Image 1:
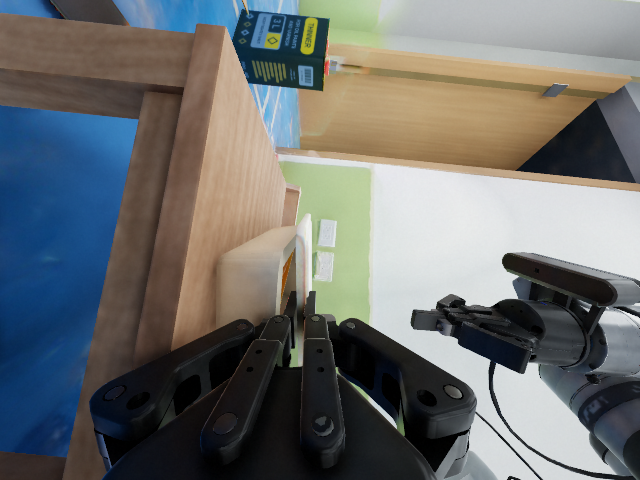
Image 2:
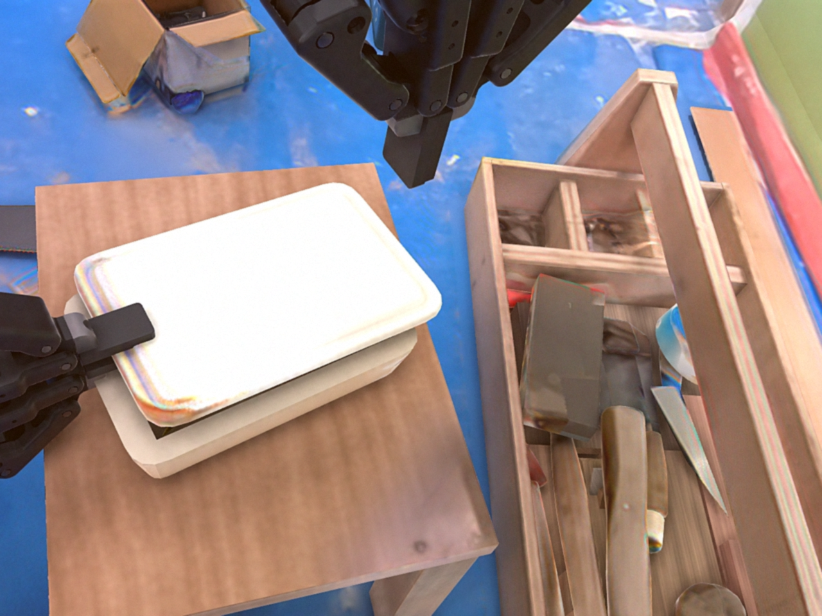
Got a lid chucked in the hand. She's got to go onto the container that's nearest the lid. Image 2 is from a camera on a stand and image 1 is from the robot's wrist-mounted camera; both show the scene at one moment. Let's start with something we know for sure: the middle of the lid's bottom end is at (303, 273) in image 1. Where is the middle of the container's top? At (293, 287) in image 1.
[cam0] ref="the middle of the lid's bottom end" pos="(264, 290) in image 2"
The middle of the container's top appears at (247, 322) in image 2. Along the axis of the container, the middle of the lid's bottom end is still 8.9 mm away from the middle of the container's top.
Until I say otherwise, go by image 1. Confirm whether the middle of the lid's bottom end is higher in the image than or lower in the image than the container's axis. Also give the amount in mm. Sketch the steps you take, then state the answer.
Leading end at (303, 273), container at (293, 287)
Gap along the axis ≈ 8.9 mm
Pushed straight on, it lands at (295, 272)
Its miss has a component of 14.5 px up in the image
Scale that way ≈ 0.98 px/mm
Offset = 14.5 / 0.98 = 14.8 mm
Answer: higher, 14.8 mm

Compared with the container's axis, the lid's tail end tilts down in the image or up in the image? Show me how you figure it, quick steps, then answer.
Leading end at (303, 273)
10 mm back along its center line: (313, 273)
If it were straight, that would be at (313, 274)
The difference has a component of 1.0 px up in the image
At about 0.94 px/mm, that's 1.0 / 0.94 = 1.1 mm
Its tail end leans asin(1.1 / 10) = 6° that way, so its leading end points down in the image
Answer: up

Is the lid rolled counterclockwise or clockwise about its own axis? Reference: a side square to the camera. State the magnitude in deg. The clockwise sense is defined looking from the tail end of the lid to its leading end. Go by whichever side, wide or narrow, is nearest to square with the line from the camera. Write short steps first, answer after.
Across its leading end, its midline runs from (303, 217) to (304, 323)
Square to the camera, that would run from (304, 219) to (303, 332)
So it's rolled about 20° counterclockwise
Answer: counterclockwise, 20°

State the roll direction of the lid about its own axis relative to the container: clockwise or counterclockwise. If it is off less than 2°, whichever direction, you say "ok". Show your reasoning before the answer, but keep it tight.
Across its leading end, its midline runs from (303, 217) to (304, 323)
Matched to the container, that would run from (303, 217) to (304, 324)
So it's rolled about 1° counterclockwise
Answer: ok

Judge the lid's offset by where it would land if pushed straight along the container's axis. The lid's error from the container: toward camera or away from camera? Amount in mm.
Away from camera, 10.1 mm.

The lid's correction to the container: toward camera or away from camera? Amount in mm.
Toward camera, 10.1 mm.
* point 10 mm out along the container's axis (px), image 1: (302, 288)
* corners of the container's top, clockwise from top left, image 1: (304, 223), (298, 299), (268, 420), (279, 253)
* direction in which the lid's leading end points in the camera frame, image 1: [-1.00, 0.00, -0.03]
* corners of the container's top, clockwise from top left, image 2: (54, 299), (331, 205), (427, 344), (136, 475)
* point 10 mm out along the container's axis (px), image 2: (247, 312)
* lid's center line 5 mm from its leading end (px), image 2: (264, 284)
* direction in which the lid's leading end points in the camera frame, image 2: [-0.16, 0.64, 0.75]
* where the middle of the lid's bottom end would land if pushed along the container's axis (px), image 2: (263, 299)

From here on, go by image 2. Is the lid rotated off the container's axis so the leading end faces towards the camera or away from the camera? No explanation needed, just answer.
towards

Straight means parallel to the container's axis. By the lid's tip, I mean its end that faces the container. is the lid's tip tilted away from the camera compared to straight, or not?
no
